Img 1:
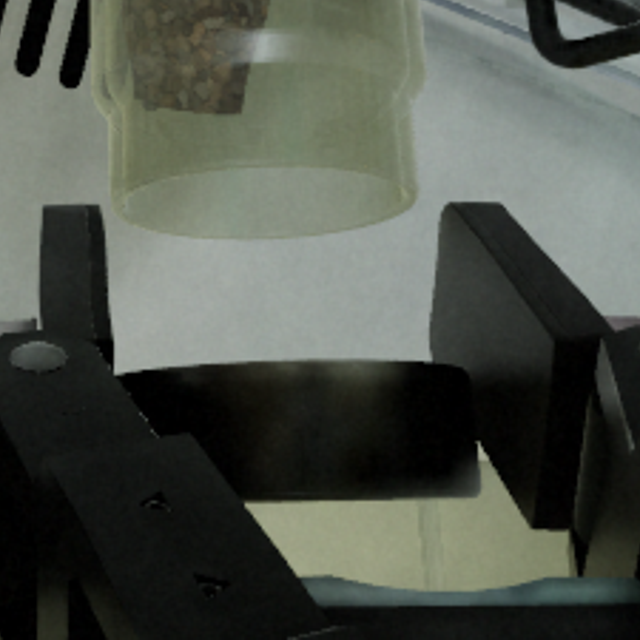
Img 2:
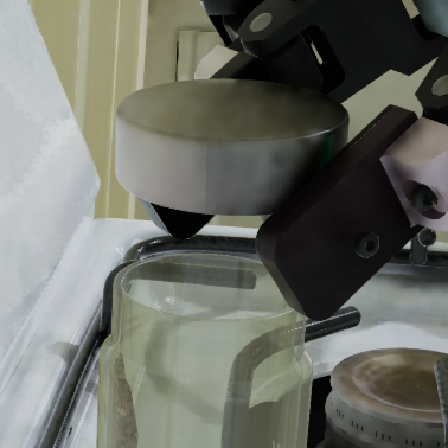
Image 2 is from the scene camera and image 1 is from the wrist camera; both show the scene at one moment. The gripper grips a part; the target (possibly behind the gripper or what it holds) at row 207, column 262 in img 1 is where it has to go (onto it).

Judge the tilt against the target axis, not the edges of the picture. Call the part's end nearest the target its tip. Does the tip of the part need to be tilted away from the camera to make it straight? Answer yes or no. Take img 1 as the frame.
yes
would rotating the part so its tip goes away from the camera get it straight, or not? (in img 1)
yes
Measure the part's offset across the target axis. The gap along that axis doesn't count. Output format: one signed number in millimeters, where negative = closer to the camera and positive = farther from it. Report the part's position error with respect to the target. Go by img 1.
-3.1
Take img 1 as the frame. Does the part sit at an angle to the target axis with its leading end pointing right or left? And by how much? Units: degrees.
left, 1.0°
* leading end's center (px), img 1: (275, 377)
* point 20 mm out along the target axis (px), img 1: (270, 369)
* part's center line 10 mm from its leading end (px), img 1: (281, 465)
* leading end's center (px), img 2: (229, 177)
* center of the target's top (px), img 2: (210, 284)
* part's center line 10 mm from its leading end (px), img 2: (231, 127)
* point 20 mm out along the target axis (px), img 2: (215, 186)
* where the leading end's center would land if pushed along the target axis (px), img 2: (223, 282)
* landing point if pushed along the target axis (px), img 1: (266, 201)
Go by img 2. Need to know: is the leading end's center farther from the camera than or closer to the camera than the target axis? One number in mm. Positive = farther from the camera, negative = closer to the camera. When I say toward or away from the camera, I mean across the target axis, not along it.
+1.8
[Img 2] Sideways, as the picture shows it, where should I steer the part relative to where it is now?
Further left
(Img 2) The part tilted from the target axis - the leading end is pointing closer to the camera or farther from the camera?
farther
